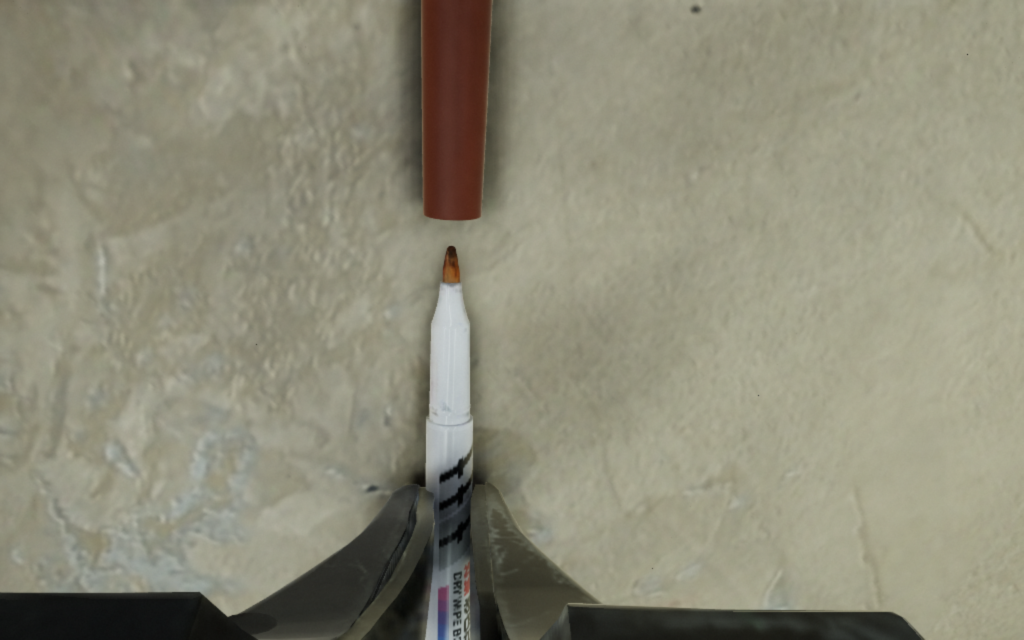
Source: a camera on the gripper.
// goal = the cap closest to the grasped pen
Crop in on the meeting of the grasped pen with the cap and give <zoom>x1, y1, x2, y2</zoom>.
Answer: <zoom>350, 100, 630, 380</zoom>
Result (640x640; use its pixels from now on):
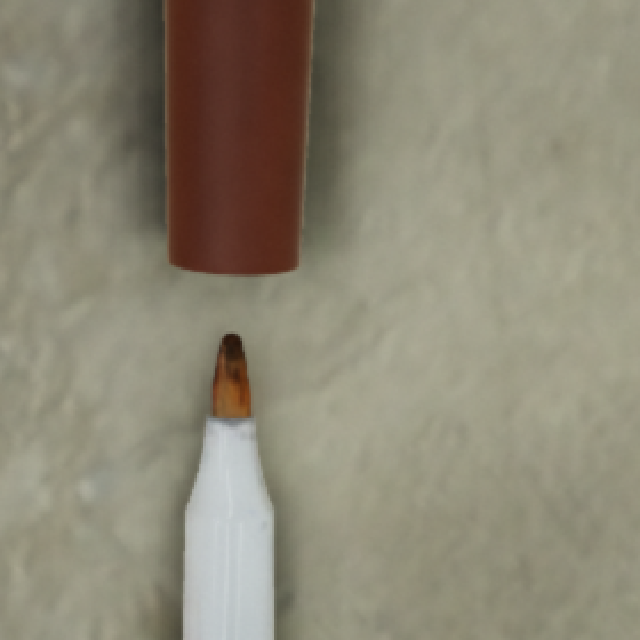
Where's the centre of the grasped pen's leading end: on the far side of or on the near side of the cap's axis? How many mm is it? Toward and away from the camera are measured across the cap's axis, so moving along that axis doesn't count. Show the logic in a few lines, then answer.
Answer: Leading end at (231, 333), cap at (234, 263)
Gap along the axis ≈ 7.5 mm
Pushed straight in, it lands at (233, 248)
Its miss has a component of 15.3 px to the far side
Scale that way ≈ 2.08 px/mm
Offset = 15.3 / 2.08 = 7.4 mm
Answer: Far side, 7.4 mm
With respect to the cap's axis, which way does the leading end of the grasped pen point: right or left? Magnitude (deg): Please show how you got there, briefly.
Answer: Leading end at (231, 333)
20 mm back along its center line: (229, 554)
If it were straight, that would be at (226, 547)
The difference has a component of 2.6 px right
At about 11.03 px/mm, that's 2.6 / 11.03 = 0.2 mm
Its back end leans asin(0.2 / 20) = 1° that way, so its leading end points left
Answer: Left, 1 deg
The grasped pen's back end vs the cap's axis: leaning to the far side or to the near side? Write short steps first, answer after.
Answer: Leading end at (231, 333)
20 mm back along its center line: (229, 554)
If it were straight, that would be at (226, 547)
The difference has a component of 8.7 px to the near side
At about 3.94 px/mm, that's 8.7 / 3.94 = 2.2 mm
Its back end leans asin(2.2 / 20) = 6° that way, so its leading end points to the far side
Answer: Near side
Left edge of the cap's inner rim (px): (175, 261)
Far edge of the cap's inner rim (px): (234, 253)
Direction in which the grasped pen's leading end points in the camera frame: [0.03, -0.97, -0.22]
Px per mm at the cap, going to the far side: 2.2
